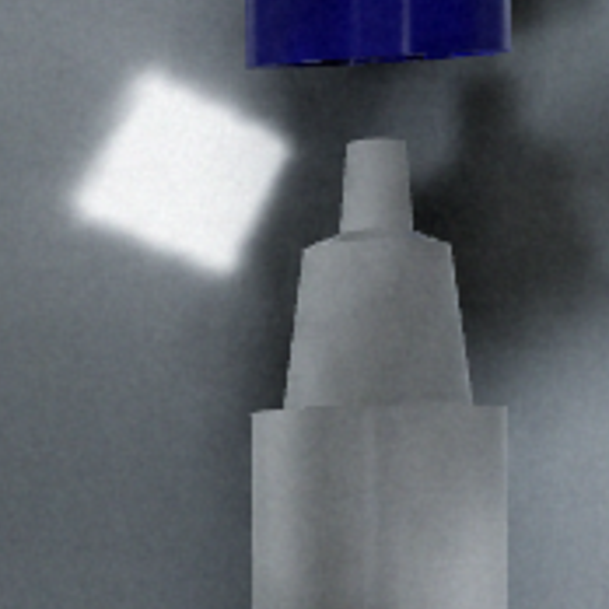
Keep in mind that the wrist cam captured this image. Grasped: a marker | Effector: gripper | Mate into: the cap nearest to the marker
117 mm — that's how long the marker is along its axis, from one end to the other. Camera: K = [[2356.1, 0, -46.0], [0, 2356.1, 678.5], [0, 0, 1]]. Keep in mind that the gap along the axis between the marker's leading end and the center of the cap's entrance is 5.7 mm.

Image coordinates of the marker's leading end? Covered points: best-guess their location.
x=376, y=143
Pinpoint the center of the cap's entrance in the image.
x=377, y=59
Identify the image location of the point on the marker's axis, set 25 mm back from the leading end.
x=377, y=506
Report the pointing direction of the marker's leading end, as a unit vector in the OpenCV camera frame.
[-0.01, -1.00, -0.06]
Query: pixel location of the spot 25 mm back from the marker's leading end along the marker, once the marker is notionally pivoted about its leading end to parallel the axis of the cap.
x=381, y=501
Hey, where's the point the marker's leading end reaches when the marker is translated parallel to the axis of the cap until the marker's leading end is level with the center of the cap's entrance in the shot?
x=375, y=57
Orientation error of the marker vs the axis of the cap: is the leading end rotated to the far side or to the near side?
Far side
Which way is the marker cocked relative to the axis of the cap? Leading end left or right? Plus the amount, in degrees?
Right, 1°
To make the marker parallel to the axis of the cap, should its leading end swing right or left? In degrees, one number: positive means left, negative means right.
+1
